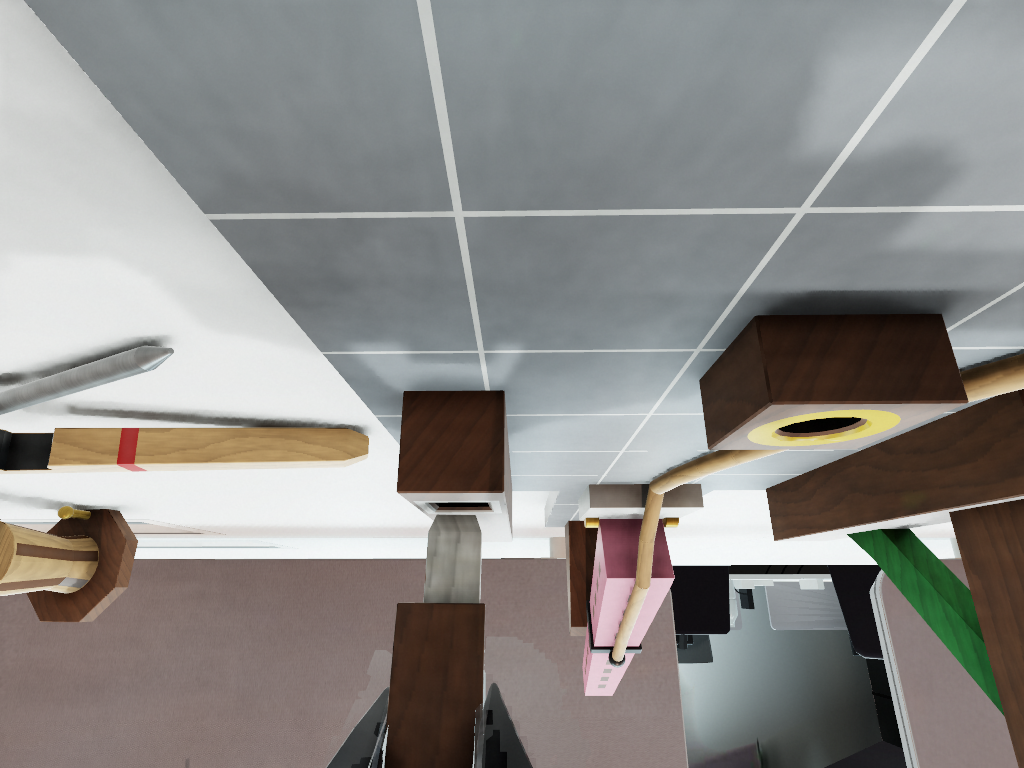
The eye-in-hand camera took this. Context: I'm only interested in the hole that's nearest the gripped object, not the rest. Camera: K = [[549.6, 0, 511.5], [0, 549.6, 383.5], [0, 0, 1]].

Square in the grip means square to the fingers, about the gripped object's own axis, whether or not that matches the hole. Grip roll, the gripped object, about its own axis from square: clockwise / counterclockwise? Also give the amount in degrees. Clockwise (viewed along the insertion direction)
Clockwise, 1 degree
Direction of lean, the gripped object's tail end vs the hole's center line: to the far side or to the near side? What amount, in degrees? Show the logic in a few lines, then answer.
Leading end at [457, 519]
30 mm back along its center line: [448, 692]
If it were straight, that would be at [451, 690]
The difference has a component of 2.7 px to the near side
At about 1.0 px/mm, that's 2.7 / 1.0 = 2.7 mm
Its tail end leans asin(2.7 / 30) = 5° that way, so its leading end points to the far side
Answer: Near side, 5 degrees
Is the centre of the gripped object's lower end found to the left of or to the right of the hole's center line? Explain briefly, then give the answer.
Leading end at [457, 519], hole at [460, 507]
Gap along the axis ≈ 2.1 mm
Pushed straight in, it lands at [457, 508]
Its miss has a component of 3.3 px left
Scale that way ≈ 5.06 px/mm
Offset = 3.3 / 5.06 = 0.7 mm
Answer: Left
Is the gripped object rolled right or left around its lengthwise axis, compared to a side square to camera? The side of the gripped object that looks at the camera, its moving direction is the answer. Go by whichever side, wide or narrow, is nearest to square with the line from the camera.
Left
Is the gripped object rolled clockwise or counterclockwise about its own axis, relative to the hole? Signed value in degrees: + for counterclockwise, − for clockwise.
-3
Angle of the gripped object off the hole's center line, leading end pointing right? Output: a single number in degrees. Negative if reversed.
1
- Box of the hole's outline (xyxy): [426, 502, 491, 512]
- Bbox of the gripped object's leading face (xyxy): [433, 513, 479, 525]
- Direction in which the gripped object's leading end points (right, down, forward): [0.01, -0.90, 0.43]
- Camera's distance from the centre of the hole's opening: 11.1 cm
